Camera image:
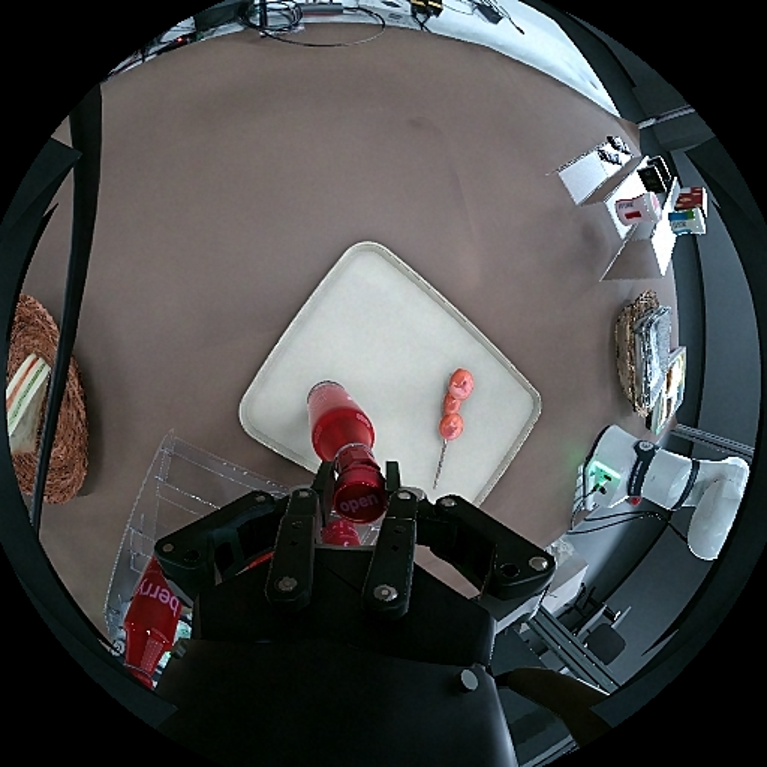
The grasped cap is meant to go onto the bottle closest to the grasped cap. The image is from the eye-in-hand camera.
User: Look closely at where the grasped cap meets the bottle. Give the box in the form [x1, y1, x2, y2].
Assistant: [290, 410, 440, 560]
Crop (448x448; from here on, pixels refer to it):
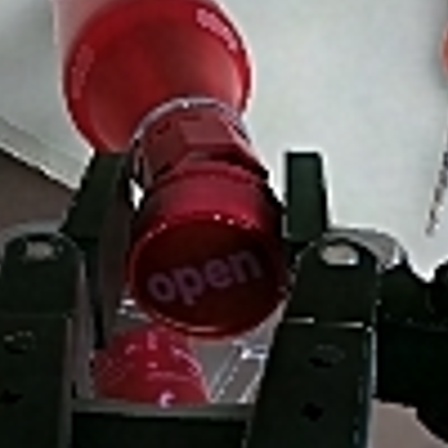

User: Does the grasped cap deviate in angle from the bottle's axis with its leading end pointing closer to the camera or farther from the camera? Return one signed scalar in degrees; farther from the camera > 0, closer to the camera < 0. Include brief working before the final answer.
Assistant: Leading end at (210, 230)
10 mm back along its center line: (207, 258)
If it were straight, that would be at (222, 258)
The difference has a component of 4.9 px closer to the camera
At about 4.59 px/mm, that's 4.9 / 4.59 = 1.1 mm
Its rear end leans asin(1.1 / 10) = 6° that way, so its leading end points farther from the camera
Answer: +6

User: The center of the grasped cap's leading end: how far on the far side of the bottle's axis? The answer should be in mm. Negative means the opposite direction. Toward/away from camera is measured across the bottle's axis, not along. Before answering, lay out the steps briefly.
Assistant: Leading end at (210, 230), bottle at (210, 197)
Gap along the axis ≈ 4.3 mm
Pushed straight on, it lands at (205, 219)
Its miss has a component of 19.1 px farther from the camera
Scale that way ≈ 4.44 px/mm
Offset = 19.1 / 4.44 = 4.3 mm
Answer: +4.3

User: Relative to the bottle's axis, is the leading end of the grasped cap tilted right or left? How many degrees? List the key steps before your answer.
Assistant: Leading end at (210, 230)
10 mm back along its center line: (207, 258)
If it were straight, that would be at (222, 258)
The difference has a component of 13.6 px left
At about 5.62 px/mm, that's 13.6 / 5.62 = 2.4 mm
Its rear end leans asin(2.4 / 10) = 14° that way, so its leading end points right
Answer: 14 degrees right

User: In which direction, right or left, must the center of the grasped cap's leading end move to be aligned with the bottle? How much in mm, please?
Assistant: 2.6 mm right

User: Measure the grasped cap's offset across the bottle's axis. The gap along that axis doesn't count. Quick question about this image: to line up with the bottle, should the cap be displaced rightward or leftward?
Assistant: It should be displaced rightward.

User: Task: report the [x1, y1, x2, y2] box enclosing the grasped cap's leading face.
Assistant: [132, 161, 288, 294]

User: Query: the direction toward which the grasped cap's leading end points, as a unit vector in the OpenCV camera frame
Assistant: [-0.02, -0.16, 0.99]

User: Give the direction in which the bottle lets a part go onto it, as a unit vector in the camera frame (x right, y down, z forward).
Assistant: [-0.29, -0.17, 0.94]

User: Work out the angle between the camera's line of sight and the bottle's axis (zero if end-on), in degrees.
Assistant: 31
